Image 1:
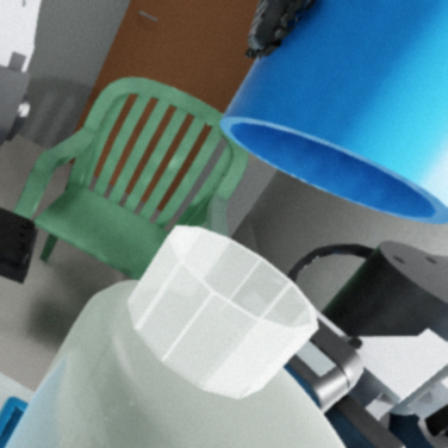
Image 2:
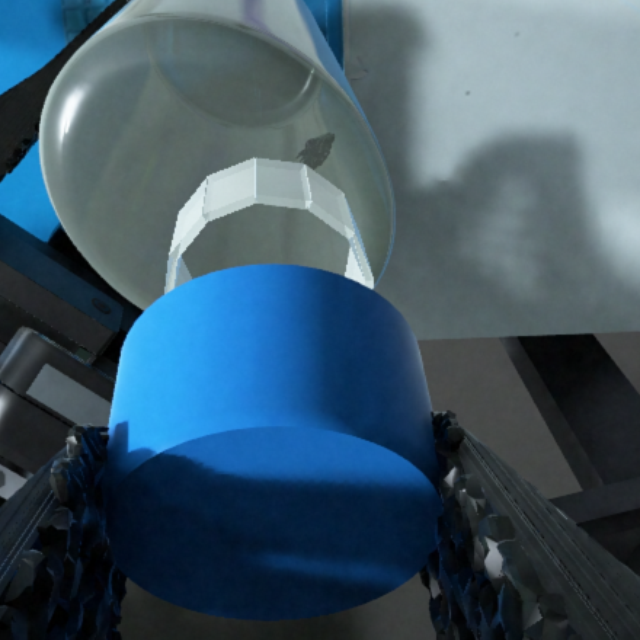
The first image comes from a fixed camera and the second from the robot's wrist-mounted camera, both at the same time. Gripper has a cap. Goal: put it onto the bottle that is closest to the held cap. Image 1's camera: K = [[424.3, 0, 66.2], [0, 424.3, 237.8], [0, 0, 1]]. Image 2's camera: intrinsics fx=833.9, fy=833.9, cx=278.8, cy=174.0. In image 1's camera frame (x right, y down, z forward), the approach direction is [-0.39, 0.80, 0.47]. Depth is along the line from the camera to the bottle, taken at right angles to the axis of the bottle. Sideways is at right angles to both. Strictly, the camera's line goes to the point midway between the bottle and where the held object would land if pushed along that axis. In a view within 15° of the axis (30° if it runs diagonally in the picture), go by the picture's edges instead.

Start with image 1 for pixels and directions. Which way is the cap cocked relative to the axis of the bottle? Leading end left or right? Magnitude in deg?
right, 5 degrees
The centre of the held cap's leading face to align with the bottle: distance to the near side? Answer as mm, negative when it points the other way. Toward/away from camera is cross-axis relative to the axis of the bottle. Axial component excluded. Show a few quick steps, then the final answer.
Image 1: leading end at (321, 169), bottle at (241, 272)
Image 2: leading end at (270, 376), bottle at (268, 293)
Let g be the gap along the axis, d the offset away from image 1's camera, and s the offset to the right in image 1
s ≈ 0.3 mm
In image 1 it looks 22.1 mm out along the axis: 0.94 g + 0.34 d = 22.1
In image 2 it looks 10.5 mm out along the axis: 0.46 g + 0.84 d - 0.29 s = 10.5
Solving: g = 23.6 mm, d = -0.3 mm
=> -0.3
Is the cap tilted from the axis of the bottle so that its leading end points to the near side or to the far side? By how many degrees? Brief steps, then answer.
If it were straight, the cap would be seen about 85° from end-on
It's seen about 101° from end-on
Its rear end leans 101 - 85 = 16° to the far side, so its leading end points to the near side
=> near side, 16 degrees
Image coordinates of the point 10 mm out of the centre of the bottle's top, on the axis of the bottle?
(271, 232)
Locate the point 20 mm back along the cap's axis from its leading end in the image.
(391, 60)
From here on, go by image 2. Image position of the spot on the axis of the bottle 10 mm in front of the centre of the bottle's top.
(270, 325)
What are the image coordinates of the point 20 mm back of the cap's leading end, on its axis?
(274, 522)
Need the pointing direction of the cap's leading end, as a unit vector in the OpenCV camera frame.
[-0.02, -0.58, 0.81]
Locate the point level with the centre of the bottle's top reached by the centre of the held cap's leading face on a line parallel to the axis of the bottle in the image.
(267, 291)
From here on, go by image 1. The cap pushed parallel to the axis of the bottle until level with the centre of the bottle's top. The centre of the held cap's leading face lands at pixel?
(242, 273)
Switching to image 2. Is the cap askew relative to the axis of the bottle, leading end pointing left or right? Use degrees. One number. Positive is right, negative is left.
1
